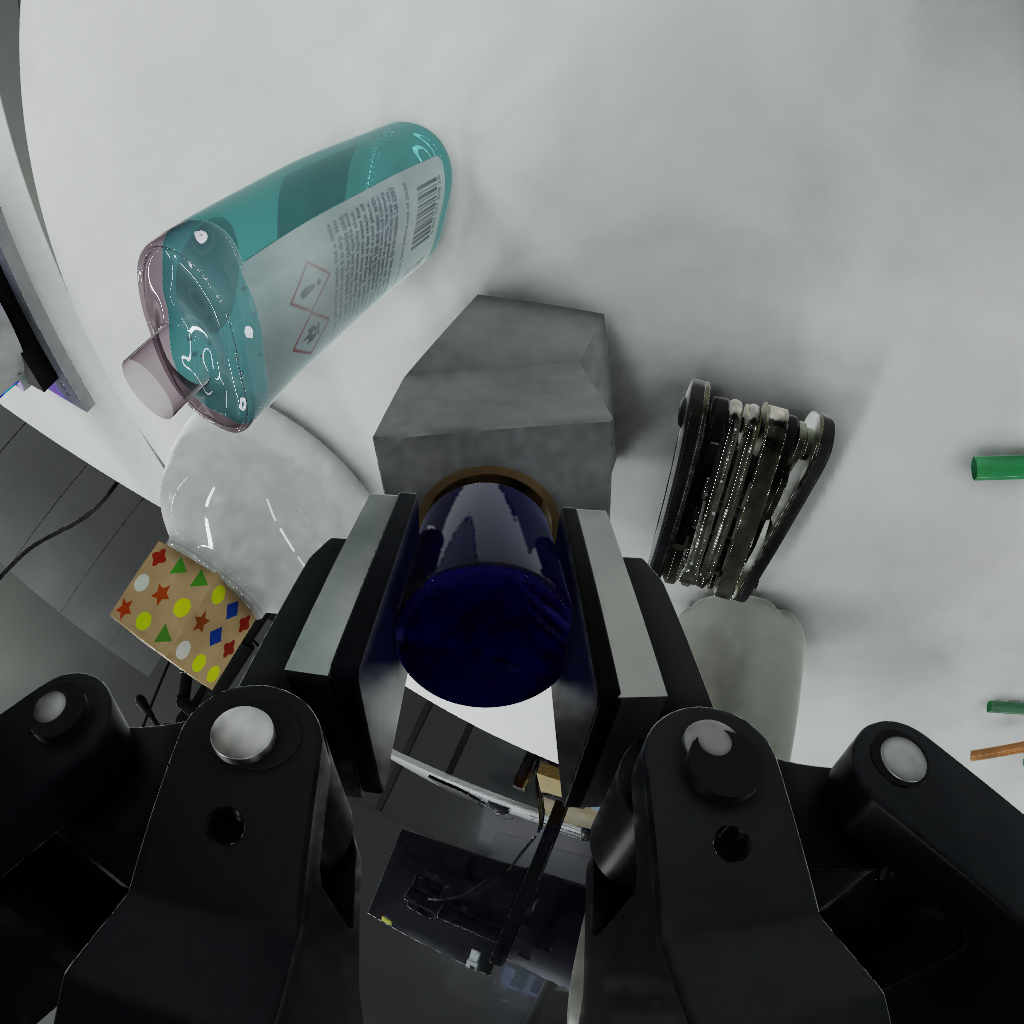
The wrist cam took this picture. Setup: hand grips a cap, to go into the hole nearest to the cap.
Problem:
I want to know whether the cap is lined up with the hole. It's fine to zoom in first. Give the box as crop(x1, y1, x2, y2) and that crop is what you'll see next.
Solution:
crop(290, 330, 740, 780)
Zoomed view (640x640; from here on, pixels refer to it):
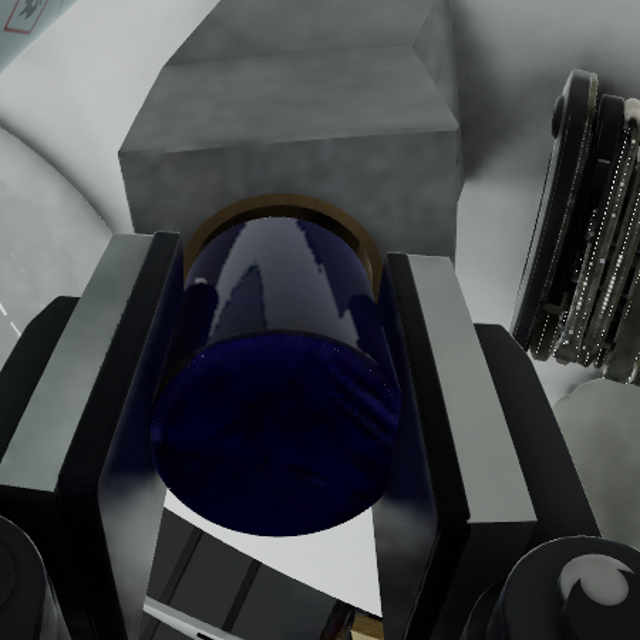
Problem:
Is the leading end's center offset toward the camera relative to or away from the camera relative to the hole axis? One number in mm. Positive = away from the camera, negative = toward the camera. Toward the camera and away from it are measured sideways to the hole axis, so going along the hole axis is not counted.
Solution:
-9.0
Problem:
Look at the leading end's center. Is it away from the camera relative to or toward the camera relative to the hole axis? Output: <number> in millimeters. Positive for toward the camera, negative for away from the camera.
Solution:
9.0
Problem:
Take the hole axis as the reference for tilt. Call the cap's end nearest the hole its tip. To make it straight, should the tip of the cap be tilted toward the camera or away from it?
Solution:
The tip should be tilted 8° toward the camera.
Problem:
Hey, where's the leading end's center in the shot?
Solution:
(277, 304)
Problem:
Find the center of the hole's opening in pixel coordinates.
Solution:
(281, 285)
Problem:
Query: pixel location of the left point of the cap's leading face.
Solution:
(183, 303)
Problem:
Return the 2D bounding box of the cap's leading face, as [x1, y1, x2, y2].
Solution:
[184, 215, 371, 382]
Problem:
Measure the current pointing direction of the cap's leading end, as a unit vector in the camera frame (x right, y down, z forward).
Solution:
[-0.05, -0.41, 0.91]
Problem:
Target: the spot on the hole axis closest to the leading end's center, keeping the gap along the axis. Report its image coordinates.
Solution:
(281, 362)
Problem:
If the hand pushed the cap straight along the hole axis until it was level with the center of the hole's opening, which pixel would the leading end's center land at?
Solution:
(278, 231)
